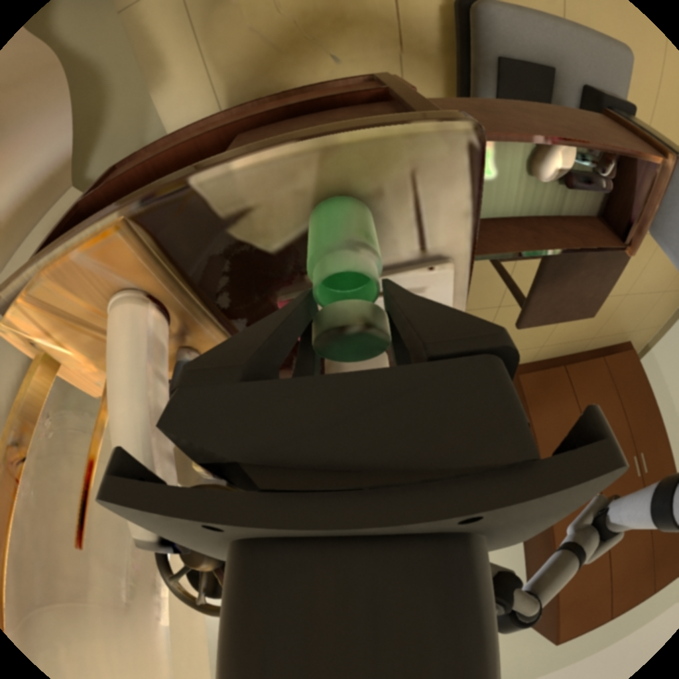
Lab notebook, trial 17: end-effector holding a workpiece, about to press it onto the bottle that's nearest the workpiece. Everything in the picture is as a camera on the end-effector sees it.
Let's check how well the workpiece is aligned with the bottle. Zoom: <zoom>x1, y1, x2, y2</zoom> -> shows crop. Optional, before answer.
<zoom>260, 240, 420, 400</zoom>
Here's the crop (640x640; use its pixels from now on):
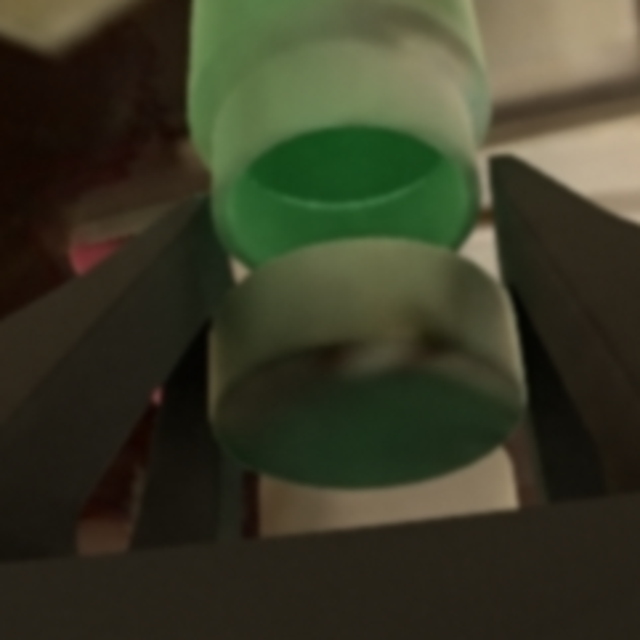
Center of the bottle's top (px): (348, 215)
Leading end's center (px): (362, 326)
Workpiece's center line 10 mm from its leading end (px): (368, 416)
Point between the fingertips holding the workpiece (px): (357, 223)
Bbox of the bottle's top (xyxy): [212, 115, 484, 299]
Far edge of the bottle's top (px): (354, 300)
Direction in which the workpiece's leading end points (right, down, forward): [-0.04, -0.87, 0.50]
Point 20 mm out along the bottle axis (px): (361, 396)
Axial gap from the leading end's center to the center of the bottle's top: 3.4 mm
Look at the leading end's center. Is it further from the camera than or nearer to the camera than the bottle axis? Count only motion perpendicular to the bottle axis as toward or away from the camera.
Further
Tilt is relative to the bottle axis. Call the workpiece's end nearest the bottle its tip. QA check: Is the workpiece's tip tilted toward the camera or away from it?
The tip is tilted 4° toward the camera.
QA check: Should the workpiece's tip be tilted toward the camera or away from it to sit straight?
The tip should be tilted 4° away from the camera.
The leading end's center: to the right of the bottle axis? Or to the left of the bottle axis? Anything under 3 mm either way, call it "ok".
ok
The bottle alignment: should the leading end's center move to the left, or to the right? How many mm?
Left, 0.5 mm
